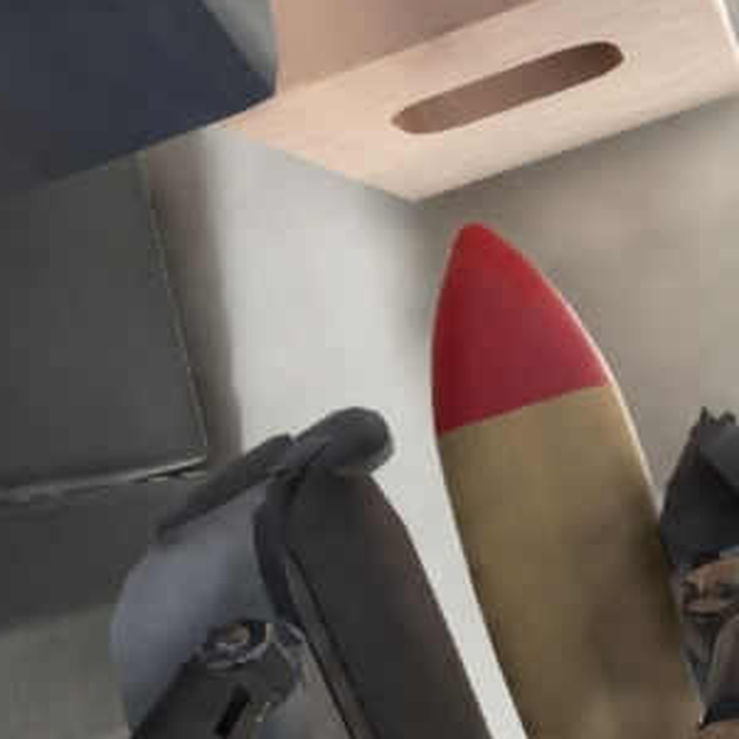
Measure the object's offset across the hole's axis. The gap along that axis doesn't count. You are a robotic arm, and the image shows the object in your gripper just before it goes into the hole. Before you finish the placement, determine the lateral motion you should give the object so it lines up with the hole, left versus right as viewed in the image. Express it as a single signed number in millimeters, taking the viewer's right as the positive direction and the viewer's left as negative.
+9.4 mm
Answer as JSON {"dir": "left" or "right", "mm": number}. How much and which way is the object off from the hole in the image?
{"dir": "left", "mm": 9.4}
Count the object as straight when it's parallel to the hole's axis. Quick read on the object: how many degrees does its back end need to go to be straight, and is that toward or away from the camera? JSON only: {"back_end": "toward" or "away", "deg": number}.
{"back_end": "away", "deg": 5}
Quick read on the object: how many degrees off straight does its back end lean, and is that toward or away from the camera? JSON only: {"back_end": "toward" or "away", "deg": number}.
{"back_end": "toward", "deg": 5}
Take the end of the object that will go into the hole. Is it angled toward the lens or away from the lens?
Away from the lens
